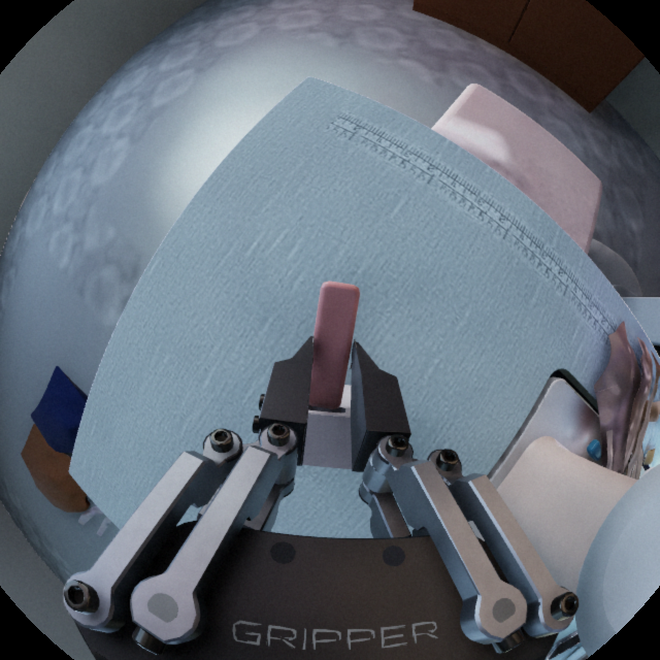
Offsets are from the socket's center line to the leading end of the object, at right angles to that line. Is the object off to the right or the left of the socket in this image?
The left
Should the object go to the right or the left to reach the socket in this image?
The right
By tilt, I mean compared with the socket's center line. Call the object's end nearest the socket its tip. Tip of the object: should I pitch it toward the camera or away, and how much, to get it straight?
Toward, 12°
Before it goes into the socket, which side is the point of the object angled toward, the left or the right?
It's angled toward the left.
